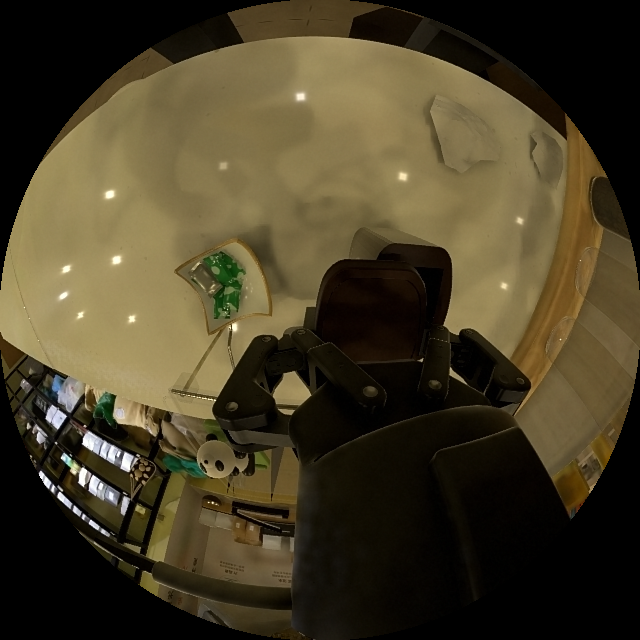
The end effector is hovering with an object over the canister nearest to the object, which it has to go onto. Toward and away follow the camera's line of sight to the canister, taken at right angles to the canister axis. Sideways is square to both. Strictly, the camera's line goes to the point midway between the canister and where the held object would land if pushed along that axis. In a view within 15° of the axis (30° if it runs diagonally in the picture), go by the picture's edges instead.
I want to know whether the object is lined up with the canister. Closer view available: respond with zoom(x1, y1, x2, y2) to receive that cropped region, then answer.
zoom(200, 200, 510, 510)
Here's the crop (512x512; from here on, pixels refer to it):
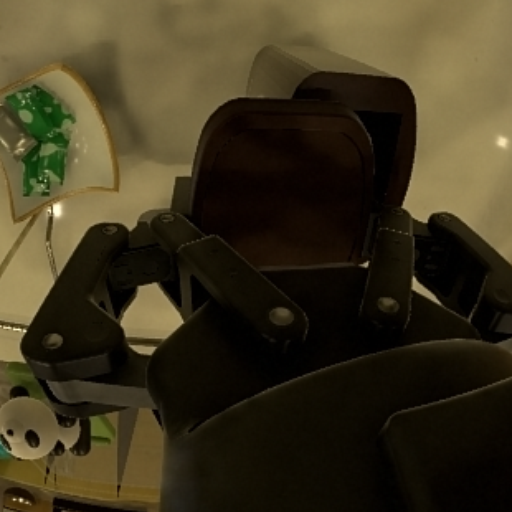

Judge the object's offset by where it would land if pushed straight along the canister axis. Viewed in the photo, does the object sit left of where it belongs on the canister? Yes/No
Yes

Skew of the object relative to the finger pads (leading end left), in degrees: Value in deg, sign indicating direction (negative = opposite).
-0.1

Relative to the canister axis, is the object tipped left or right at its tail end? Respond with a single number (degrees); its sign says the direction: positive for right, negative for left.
-0.6
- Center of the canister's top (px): (345, 183)
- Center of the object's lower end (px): (277, 220)
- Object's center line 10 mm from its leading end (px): (282, 234)
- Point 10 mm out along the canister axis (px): (354, 194)
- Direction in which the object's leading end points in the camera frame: [0.01, -0.49, 0.87]
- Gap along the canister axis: 8.9 mm
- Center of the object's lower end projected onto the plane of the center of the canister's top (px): (273, 208)
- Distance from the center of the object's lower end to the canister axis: 32.6 mm
